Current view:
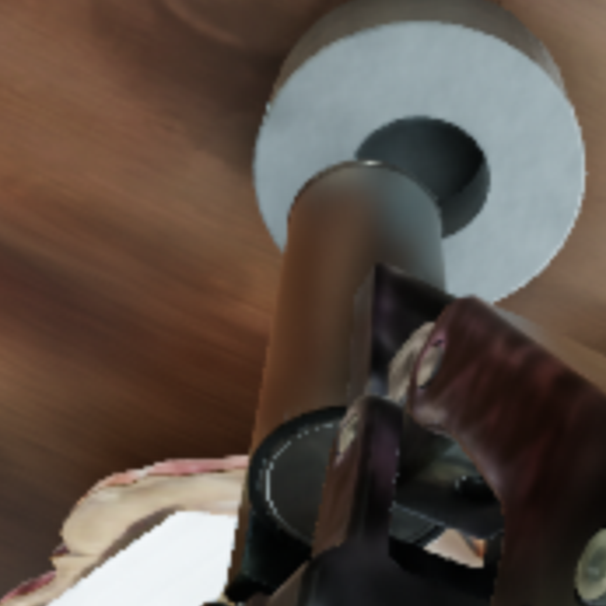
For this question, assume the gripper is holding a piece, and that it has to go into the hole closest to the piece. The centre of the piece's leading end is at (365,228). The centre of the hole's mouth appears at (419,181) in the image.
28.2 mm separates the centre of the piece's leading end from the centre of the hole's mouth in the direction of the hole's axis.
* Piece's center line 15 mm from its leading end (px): (363,265)
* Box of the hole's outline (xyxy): [348, 116, 490, 242]
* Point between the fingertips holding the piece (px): (363,380)
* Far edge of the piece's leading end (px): (362,294)
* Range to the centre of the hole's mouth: 24.5 cm
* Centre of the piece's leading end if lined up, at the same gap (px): (419,242)
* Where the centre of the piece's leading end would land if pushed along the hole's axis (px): (370,168)
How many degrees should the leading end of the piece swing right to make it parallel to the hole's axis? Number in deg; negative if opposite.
2
